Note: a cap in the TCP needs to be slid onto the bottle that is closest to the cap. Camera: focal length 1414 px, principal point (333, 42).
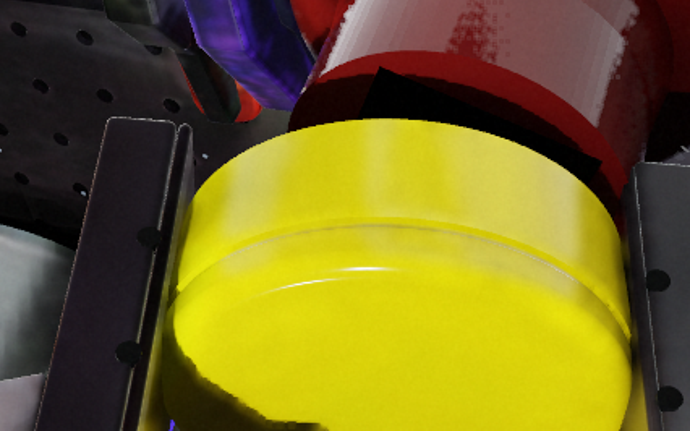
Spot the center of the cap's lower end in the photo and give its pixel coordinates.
(398, 265)
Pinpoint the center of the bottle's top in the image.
(453, 182)
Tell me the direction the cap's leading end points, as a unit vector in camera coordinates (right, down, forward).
[0.08, -0.71, 0.70]
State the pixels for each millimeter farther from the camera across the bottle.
7.0
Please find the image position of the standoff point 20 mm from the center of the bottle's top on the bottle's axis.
(393, 359)
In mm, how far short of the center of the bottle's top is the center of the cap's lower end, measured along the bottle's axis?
8.0 mm
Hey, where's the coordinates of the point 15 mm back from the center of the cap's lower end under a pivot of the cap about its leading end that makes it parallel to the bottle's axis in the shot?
(349, 404)
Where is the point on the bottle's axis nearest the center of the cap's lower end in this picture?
(430, 249)
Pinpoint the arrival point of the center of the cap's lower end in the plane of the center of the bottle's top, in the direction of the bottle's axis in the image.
(422, 200)
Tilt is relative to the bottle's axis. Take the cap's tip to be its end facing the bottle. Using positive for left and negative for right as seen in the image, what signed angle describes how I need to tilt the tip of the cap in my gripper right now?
-13°
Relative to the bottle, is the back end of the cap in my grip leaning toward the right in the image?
Yes
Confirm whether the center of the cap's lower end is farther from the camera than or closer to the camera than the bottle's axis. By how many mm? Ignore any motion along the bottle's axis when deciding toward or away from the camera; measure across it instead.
farther, 3.9 mm
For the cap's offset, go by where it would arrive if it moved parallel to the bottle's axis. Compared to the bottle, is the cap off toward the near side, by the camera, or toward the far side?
Toward the far side, 3.9 mm.
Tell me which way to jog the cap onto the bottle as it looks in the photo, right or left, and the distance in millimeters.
Right, 2.2 millimeters
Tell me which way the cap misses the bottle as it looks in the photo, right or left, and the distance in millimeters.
Left, 2.2 millimeters
